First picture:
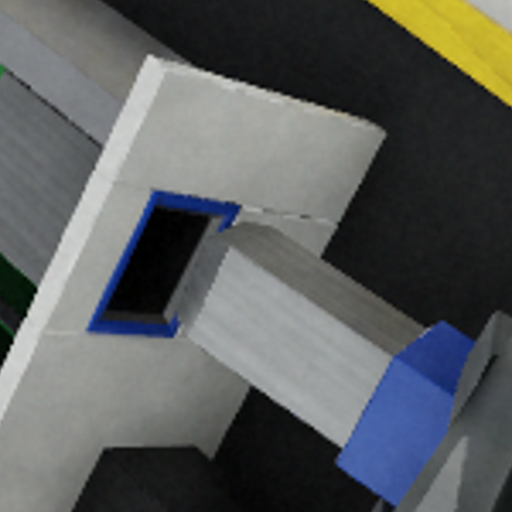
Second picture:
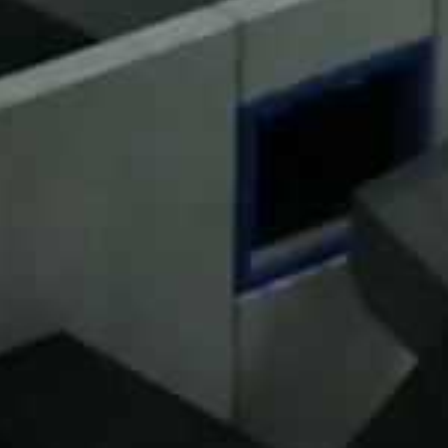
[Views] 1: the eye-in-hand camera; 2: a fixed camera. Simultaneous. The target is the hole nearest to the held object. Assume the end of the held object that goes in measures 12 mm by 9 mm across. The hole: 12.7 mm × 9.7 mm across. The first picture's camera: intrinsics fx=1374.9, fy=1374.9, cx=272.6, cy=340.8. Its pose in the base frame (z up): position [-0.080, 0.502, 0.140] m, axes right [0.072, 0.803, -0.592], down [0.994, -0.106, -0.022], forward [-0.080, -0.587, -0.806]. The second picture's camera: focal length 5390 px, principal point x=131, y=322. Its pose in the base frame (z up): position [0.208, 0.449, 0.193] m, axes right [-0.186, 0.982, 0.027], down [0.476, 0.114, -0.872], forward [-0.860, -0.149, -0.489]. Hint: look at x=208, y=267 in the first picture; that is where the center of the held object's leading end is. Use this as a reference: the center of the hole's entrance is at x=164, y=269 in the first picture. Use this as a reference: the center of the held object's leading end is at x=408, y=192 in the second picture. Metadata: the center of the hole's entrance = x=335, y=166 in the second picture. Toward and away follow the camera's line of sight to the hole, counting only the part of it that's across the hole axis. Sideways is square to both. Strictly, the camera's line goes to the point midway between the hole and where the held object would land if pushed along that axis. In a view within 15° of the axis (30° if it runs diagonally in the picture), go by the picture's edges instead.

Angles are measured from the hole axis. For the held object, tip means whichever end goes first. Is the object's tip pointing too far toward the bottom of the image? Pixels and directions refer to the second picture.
No

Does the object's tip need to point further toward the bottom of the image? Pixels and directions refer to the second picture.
Yes
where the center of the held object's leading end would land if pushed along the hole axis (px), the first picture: x=184, y=247
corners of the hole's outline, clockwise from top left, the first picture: x=158, y=207, x=224, y=219, x=171, y=325, x=103, y=320
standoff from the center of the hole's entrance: 4.0 mm
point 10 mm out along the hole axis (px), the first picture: x=224, y=319
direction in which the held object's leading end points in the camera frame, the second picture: [-0.60, -0.62, 0.52]

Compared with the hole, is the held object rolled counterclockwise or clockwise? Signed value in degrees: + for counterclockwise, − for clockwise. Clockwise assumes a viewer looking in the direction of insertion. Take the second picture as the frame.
12.1

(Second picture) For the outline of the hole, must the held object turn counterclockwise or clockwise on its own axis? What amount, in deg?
clockwise, 12.1 degrees
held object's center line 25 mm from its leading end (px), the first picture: x=404, y=402

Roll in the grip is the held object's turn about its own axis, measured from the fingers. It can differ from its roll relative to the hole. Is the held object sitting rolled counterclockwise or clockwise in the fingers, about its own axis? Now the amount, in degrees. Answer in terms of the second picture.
counterclockwise, 12.6 degrees

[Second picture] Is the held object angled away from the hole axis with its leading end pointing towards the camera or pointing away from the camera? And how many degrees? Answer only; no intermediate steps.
towards, 9.3 degrees

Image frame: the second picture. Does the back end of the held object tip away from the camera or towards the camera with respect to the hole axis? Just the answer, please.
away

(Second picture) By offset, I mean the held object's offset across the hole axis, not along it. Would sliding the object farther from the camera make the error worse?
Yes
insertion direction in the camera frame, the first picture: [-0.65, -0.54, 0.53]
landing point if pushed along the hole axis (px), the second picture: x=366, y=171
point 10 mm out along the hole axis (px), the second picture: x=440, y=219
